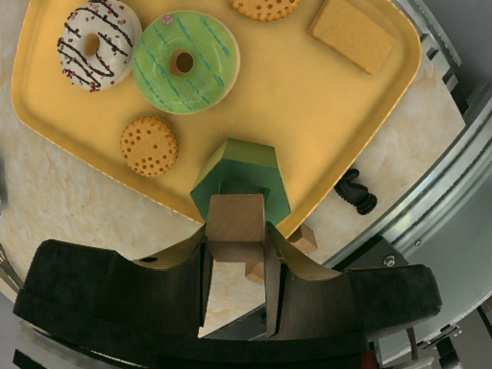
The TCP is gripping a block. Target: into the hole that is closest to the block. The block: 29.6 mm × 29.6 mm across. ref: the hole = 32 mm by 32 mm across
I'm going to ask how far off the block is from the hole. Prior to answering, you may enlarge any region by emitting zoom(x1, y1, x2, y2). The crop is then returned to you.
zoom(190, 130, 340, 280)
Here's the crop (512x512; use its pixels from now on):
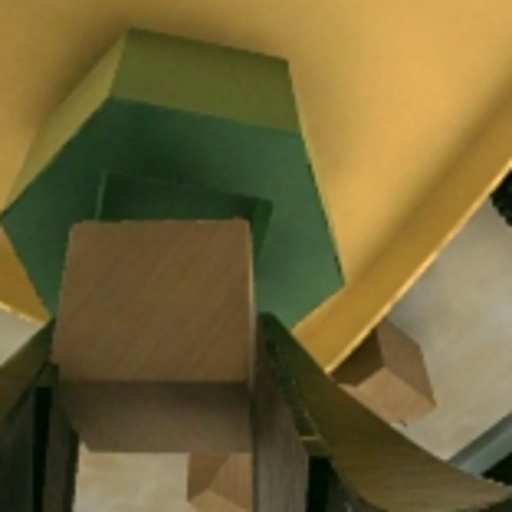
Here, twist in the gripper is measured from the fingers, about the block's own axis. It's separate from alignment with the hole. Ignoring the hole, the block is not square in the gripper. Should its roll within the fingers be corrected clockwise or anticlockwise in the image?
Clockwise
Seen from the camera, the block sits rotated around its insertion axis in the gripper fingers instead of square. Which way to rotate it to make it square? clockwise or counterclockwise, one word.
clockwise
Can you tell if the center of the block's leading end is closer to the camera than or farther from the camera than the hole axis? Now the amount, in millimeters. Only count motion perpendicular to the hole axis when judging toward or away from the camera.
Closer, 4.5 mm
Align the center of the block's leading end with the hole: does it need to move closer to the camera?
No
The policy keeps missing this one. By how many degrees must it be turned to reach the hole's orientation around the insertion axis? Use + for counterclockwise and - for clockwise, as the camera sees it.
-16°
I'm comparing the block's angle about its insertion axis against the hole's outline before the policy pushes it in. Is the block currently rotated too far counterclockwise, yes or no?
Yes.
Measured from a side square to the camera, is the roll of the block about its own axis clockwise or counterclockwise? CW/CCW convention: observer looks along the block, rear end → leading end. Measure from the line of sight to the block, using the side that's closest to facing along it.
Counterclockwise
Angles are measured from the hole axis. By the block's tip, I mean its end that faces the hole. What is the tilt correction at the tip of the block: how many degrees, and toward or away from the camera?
21° away from the camera
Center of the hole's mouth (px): (173, 255)
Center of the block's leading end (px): (169, 269)
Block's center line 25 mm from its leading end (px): (159, 397)
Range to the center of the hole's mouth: 15.5 cm
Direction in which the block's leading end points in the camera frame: [0.05, -0.77, 0.64]
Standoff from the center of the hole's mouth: 10.7 mm
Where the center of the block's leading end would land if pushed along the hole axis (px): (172, 236)
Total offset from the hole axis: 4.5 mm
